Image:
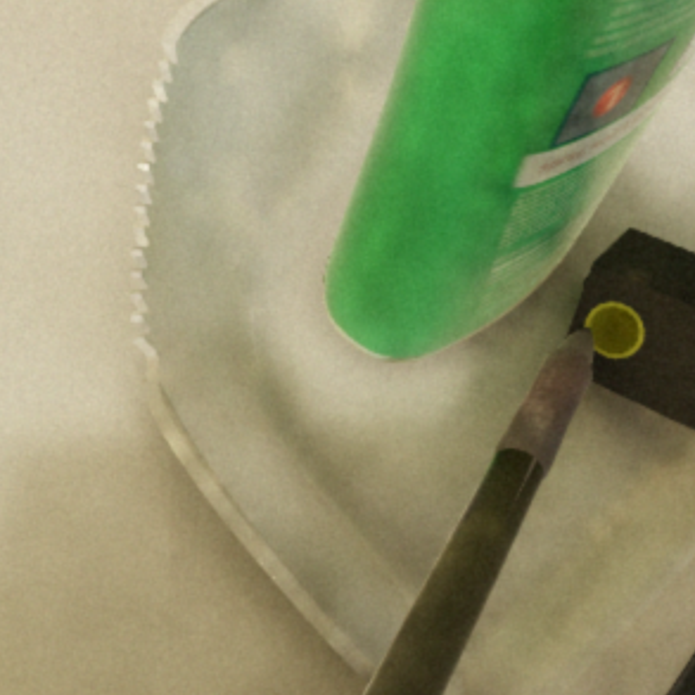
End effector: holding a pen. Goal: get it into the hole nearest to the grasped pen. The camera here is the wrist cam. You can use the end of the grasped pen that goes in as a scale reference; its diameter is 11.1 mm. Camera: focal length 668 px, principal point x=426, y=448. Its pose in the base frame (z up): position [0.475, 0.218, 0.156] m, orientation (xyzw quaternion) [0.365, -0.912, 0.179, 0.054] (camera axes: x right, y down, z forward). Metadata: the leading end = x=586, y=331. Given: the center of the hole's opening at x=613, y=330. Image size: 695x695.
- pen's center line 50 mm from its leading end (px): x=514, y=476
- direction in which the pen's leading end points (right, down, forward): [0.42, -0.64, 0.64]
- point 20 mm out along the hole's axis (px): x=584, y=367
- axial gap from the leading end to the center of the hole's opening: 9 mm
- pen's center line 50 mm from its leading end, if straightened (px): x=488, y=441
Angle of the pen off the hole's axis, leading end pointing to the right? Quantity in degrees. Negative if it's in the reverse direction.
-6
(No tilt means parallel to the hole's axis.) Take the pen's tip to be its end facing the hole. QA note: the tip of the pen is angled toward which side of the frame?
Left
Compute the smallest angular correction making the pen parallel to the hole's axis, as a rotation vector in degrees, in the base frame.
[3, 3, -8]
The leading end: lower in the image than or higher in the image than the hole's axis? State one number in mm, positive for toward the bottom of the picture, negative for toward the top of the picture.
-3
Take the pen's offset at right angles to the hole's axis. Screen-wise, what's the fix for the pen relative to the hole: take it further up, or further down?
Take it further down on the screen.
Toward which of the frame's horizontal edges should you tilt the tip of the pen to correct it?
Toward the bottom edge
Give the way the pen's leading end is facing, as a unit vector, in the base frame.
[0.16, -0.94, -0.31]
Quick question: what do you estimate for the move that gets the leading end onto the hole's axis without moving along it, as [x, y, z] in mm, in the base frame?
[-4.8, 0.0, -0.1]
